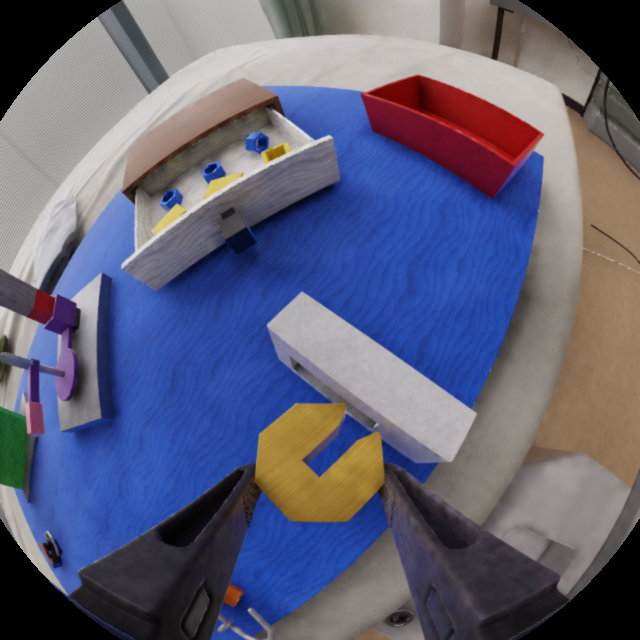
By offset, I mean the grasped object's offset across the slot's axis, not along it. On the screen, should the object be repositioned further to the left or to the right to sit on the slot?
It should be repositioned further to the left.

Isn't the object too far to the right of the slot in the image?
Yes

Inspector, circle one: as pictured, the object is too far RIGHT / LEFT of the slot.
Right

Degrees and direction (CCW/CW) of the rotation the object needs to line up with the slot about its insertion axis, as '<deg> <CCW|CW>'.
8 CW

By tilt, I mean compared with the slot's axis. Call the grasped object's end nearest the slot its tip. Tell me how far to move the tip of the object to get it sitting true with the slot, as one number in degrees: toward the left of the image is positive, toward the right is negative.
6°

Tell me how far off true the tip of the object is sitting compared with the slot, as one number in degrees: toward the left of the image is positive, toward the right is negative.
-6°

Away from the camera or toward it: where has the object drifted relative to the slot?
Toward it

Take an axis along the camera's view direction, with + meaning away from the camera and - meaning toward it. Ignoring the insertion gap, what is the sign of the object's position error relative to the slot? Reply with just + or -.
-

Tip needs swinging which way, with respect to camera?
Toward the camera.
